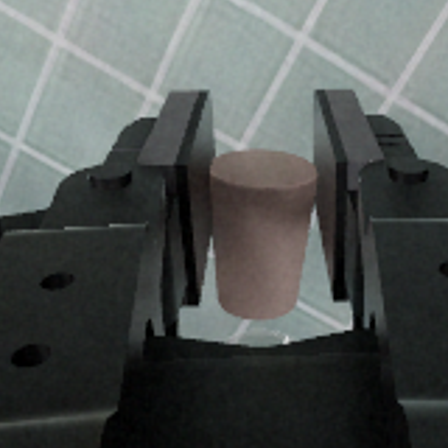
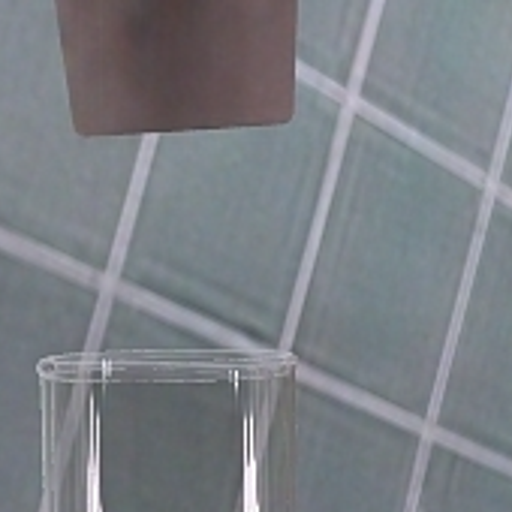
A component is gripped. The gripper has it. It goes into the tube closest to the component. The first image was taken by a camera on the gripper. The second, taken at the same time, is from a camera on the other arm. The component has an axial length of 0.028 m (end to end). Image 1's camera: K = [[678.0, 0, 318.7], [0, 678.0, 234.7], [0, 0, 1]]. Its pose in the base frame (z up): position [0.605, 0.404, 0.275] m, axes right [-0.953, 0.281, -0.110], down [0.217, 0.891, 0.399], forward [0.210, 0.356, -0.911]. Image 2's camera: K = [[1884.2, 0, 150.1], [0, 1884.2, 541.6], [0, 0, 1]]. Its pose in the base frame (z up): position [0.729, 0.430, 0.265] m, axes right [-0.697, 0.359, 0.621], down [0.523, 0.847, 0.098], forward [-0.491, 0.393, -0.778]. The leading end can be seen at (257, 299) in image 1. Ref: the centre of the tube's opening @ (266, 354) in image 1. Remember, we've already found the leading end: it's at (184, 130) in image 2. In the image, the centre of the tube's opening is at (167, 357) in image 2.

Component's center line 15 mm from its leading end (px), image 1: (260, 230)
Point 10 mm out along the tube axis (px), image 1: (272, 314)
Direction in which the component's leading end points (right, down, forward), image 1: [-0.08, 0.90, 0.44]
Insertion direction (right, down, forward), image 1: [-0.15, 0.90, 0.42]
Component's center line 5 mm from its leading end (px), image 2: (179, 57)
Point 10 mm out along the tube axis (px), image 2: (164, 221)
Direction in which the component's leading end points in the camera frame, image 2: [0.06, 0.97, 0.22]
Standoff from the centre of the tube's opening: 1.6 cm
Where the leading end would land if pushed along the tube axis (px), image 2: (188, 361)
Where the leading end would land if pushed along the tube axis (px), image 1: (248, 367)
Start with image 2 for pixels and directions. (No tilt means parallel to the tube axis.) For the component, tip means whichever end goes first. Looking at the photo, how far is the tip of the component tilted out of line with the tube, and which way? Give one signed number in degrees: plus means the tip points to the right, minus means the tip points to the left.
2.4°
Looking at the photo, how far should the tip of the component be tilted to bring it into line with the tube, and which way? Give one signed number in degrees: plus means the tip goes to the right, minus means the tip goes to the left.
-2.4°
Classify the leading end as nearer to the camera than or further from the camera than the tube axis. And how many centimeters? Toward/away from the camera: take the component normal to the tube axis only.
Nearer, 0.6 cm
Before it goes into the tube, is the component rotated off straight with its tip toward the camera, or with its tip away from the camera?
It's rotated with its tip away from the camera.
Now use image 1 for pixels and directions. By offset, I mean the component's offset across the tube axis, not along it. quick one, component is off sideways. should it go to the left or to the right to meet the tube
to the right
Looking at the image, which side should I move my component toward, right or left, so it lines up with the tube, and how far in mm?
Right, 3 mm
